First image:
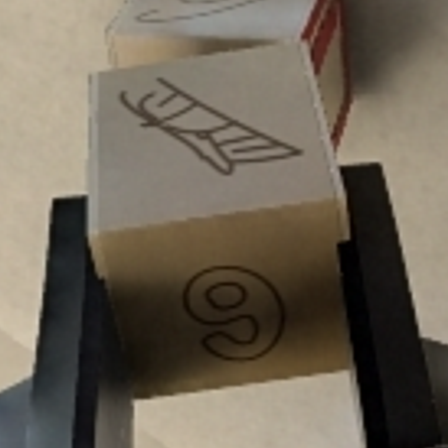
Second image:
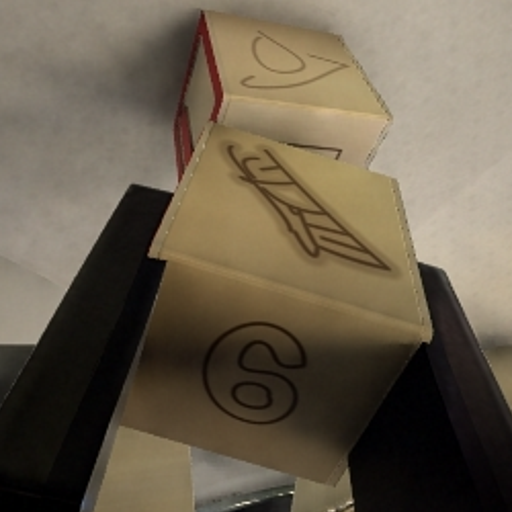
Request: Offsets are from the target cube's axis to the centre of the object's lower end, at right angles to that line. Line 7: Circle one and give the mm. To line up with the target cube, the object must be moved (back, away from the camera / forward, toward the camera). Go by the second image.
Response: Forward, toward the camera, 1.4 mm
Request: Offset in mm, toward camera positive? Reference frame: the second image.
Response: -1.4 mm
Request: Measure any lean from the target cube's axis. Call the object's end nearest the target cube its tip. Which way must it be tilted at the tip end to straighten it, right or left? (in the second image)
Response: left
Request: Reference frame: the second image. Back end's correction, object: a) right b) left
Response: a
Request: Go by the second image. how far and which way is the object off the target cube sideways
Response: 4.0 mm left
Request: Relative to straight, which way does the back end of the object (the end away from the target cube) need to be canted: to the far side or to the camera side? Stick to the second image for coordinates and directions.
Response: Far side
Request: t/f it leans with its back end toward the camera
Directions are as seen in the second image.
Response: true
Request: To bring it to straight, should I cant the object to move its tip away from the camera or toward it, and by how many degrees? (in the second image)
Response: Tip toward the camera, 17°
